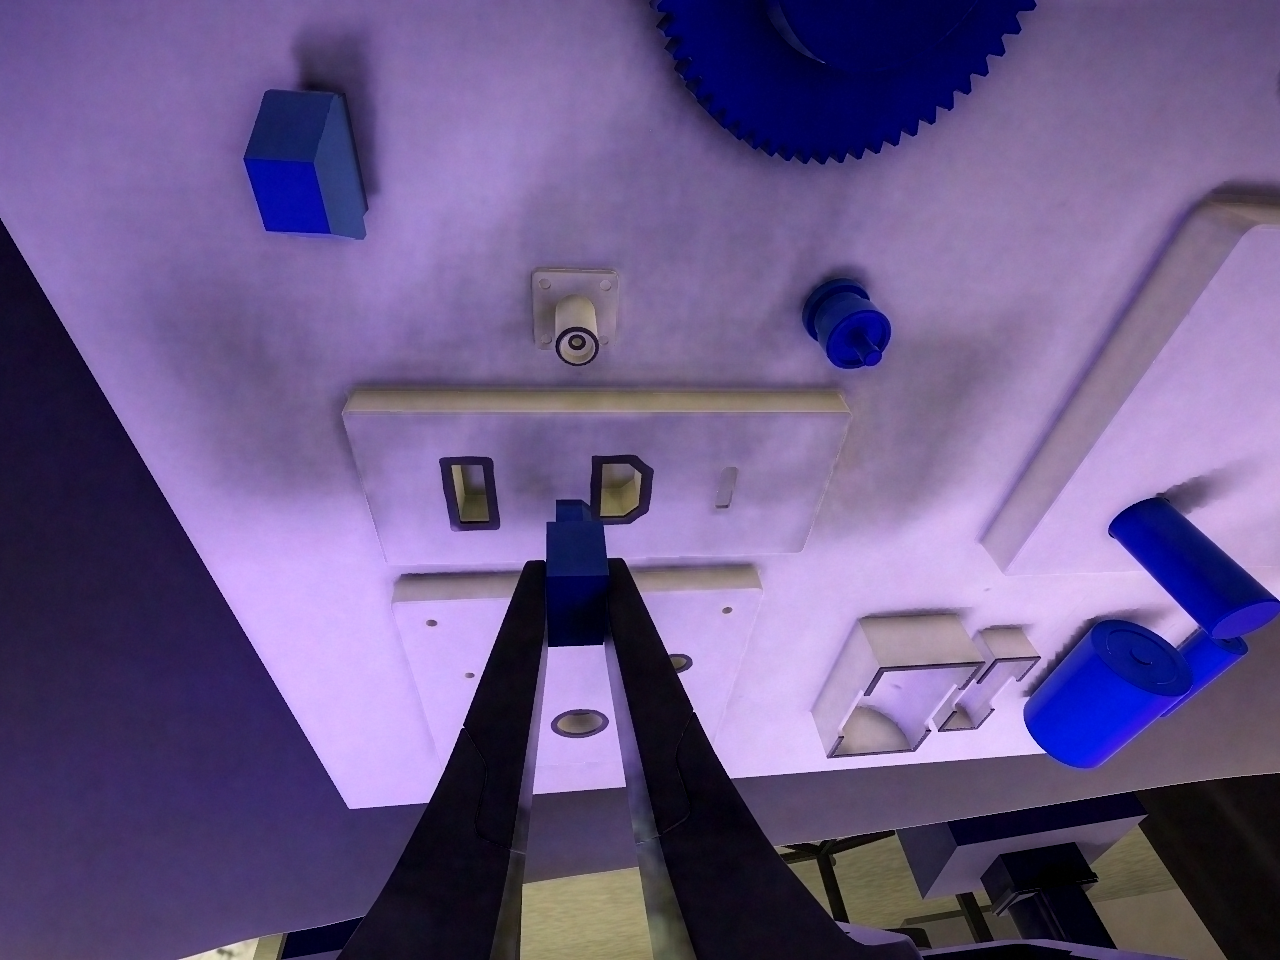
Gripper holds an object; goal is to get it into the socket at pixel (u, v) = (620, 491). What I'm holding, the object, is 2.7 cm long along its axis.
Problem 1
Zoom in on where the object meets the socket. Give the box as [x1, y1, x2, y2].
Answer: [450, 430, 710, 690]
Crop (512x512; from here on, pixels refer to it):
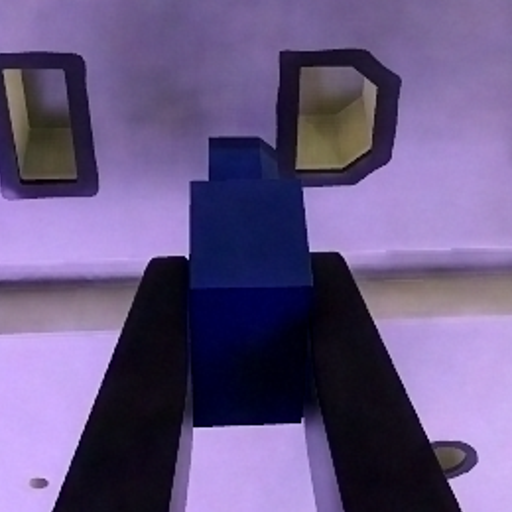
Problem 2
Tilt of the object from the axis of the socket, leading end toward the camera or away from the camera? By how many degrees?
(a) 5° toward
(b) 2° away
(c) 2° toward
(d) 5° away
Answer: d
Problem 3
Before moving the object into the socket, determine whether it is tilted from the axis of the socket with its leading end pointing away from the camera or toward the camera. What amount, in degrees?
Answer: 5° away
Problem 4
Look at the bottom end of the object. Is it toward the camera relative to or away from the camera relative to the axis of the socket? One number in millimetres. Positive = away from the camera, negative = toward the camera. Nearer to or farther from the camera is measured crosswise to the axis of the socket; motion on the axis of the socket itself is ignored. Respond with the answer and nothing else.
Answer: -0.7
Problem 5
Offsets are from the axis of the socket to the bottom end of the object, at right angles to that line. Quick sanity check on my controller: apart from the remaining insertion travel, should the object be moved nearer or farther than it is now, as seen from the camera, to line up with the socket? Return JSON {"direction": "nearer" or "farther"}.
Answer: {"direction": "farther"}
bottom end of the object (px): [241, 190]
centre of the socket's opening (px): [336, 121]
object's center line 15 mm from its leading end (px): [245, 279]
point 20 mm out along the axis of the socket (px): [351, 236]
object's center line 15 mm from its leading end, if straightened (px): [244, 286]
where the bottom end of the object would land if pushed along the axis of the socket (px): [239, 125]
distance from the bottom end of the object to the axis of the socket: 12.5 mm
